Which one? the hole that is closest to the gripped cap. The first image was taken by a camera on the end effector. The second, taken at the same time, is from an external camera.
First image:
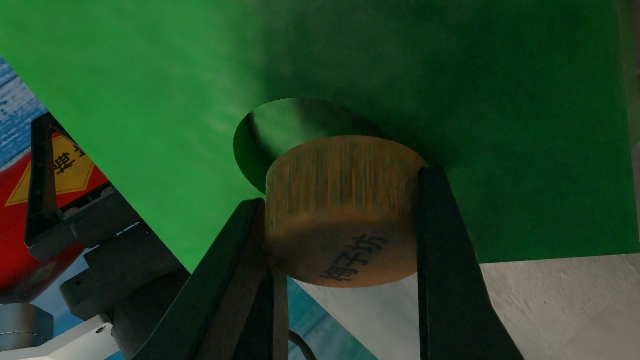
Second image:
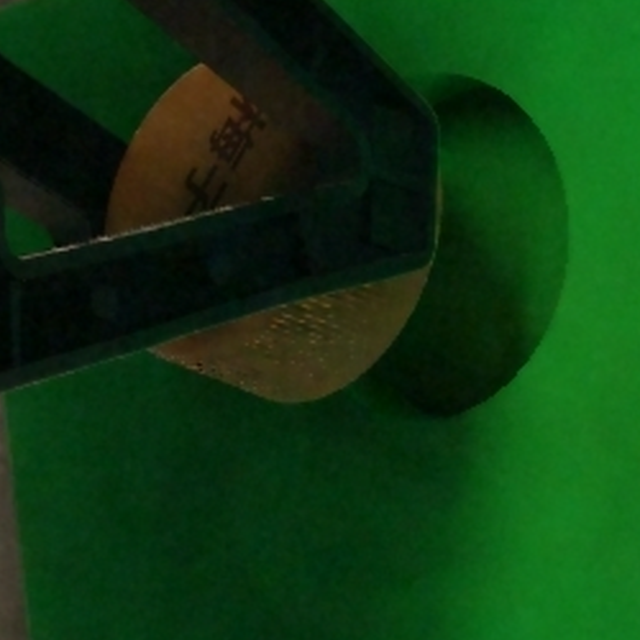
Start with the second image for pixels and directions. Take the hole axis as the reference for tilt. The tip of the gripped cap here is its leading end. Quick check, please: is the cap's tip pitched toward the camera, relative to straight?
Yes
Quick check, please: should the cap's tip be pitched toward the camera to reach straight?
No
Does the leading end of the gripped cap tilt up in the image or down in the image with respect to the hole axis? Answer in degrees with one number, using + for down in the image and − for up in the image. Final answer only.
10
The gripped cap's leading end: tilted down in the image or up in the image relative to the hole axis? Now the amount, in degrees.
down, 10°
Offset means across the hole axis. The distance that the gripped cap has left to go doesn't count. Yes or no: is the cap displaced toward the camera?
No
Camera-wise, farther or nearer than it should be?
Farther
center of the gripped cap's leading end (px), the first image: (348, 182)
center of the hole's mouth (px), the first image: (314, 162)
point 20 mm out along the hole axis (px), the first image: (291, 245)
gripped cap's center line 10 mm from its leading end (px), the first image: (349, 230)
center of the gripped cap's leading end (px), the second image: (326, 246)
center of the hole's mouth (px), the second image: (426, 246)
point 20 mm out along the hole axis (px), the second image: (288, 223)
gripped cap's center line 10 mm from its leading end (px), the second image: (247, 214)
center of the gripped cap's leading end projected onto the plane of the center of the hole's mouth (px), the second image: (361, 252)
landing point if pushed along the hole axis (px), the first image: (353, 161)
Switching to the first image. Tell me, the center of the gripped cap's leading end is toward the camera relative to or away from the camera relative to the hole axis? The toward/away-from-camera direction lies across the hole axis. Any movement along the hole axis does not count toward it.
toward
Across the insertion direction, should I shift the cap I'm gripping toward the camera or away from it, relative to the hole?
I should shift it away from the camera.
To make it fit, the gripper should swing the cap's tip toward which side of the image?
Right
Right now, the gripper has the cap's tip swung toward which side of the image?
Left
